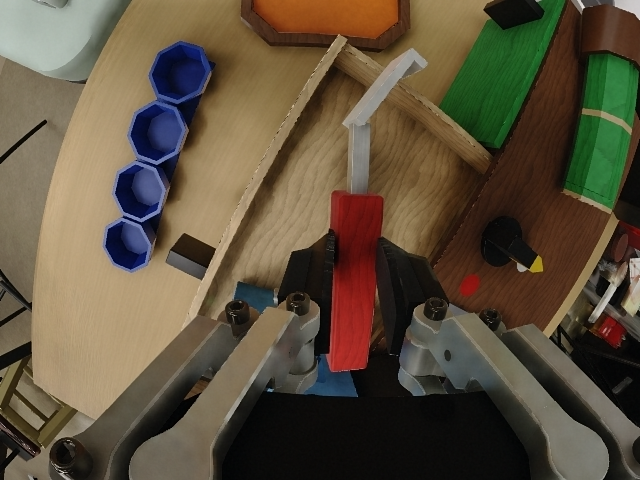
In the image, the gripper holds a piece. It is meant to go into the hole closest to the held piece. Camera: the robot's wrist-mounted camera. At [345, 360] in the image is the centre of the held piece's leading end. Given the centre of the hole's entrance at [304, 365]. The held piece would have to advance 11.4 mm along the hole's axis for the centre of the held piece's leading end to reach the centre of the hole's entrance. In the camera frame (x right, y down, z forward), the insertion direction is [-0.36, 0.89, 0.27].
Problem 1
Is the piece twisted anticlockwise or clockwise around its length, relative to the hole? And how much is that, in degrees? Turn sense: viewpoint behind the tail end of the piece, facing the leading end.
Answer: anticlockwise, 1 degree
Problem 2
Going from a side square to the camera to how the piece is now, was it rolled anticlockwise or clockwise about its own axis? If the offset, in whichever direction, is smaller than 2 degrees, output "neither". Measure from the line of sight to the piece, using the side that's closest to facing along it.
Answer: anticlockwise
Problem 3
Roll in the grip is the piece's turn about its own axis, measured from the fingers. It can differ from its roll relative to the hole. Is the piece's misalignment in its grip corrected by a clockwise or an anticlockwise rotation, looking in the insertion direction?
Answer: Clockwise
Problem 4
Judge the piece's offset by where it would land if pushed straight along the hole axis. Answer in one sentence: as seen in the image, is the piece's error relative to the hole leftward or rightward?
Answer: Its error is rightward.
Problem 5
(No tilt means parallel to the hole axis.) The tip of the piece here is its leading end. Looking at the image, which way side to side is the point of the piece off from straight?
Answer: Right
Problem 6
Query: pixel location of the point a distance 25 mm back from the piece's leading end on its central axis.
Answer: [348, 318]
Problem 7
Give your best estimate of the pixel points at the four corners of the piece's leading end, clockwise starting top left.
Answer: [324, 351], [357, 349], [367, 370], [330, 374]
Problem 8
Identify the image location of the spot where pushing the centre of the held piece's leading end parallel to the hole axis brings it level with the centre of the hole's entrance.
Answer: [336, 376]
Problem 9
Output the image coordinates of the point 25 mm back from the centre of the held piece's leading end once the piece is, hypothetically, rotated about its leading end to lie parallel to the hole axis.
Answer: [366, 321]
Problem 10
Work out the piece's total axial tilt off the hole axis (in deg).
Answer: 19 degrees
